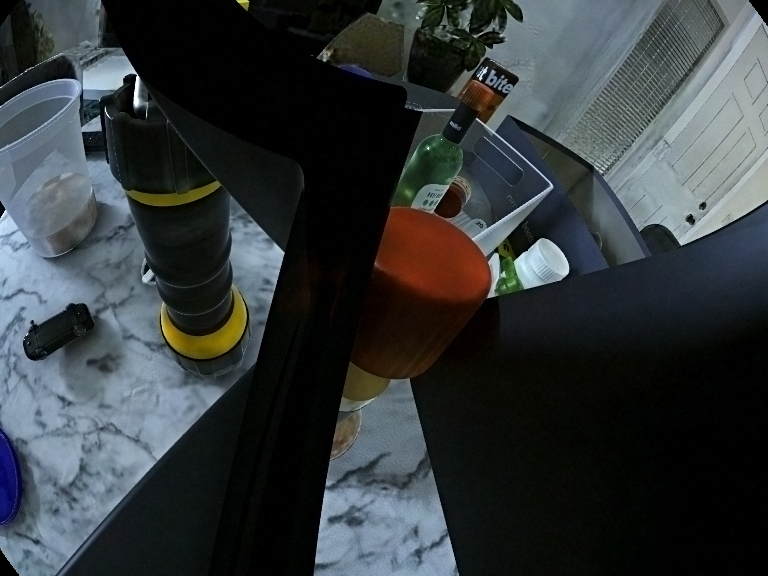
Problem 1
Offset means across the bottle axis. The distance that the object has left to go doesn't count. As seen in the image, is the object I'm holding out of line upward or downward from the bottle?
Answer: downward
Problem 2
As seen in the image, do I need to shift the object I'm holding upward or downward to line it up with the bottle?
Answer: upward
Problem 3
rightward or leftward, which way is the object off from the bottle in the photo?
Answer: leftward
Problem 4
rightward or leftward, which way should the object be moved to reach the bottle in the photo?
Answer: rightward
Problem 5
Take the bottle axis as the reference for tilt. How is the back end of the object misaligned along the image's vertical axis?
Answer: Tilted up
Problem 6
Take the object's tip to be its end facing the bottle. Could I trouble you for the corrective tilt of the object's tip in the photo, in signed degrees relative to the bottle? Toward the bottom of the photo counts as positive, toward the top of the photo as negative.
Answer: -10.1°
